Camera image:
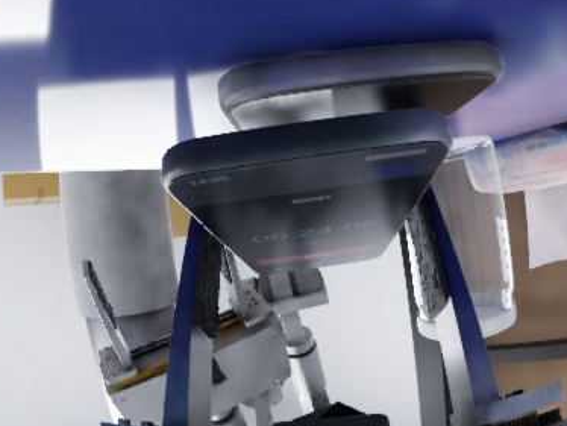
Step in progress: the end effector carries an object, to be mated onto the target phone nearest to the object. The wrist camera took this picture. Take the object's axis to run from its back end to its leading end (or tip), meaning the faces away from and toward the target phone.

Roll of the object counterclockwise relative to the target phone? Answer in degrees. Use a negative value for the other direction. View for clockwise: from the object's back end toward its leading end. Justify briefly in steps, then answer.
Across its leading end, its midline runs from [223, 227] to [402, 202]
Matched to the target phone, that would run from [223, 226] to [402, 202]
So it's rolled about 1° counterclockwise
Answer: 1
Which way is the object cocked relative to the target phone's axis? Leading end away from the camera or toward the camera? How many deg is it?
Away, 18 deg
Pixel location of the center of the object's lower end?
[313, 215]
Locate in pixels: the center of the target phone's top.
[345, 143]
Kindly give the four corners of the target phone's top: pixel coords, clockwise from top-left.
[213, 104], [518, 70], [391, 158], [271, 176]
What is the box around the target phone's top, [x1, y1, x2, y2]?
[213, 70, 518, 176]
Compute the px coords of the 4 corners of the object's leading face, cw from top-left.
[149, 142], [453, 101], [379, 243], [254, 261]
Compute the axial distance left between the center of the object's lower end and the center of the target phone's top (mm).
29.1 mm
